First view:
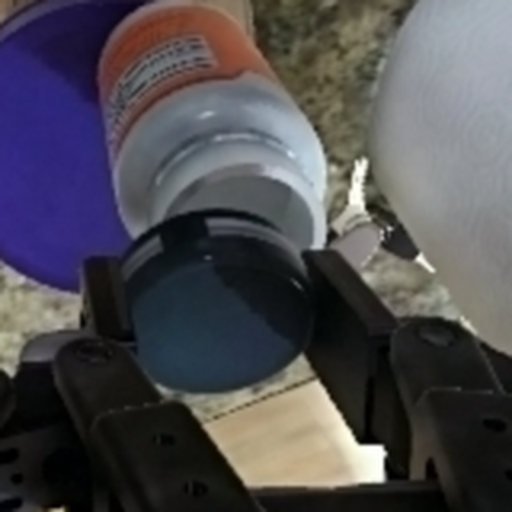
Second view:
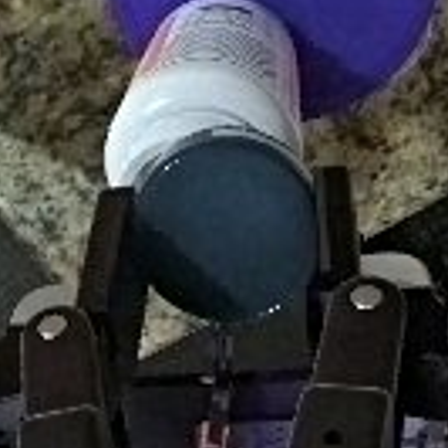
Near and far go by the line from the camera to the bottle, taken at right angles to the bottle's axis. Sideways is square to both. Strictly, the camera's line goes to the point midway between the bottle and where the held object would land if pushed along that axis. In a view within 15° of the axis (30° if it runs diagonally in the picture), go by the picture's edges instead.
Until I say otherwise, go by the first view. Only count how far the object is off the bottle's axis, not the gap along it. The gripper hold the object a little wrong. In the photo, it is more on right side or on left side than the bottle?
Left side
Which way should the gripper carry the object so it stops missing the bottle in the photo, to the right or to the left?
It should carry it to the right.
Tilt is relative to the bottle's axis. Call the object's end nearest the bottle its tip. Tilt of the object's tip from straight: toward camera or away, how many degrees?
Toward, 8.3°
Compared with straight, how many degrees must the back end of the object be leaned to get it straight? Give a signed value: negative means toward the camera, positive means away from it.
-8.3°
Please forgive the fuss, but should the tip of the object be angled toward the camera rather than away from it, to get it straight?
No
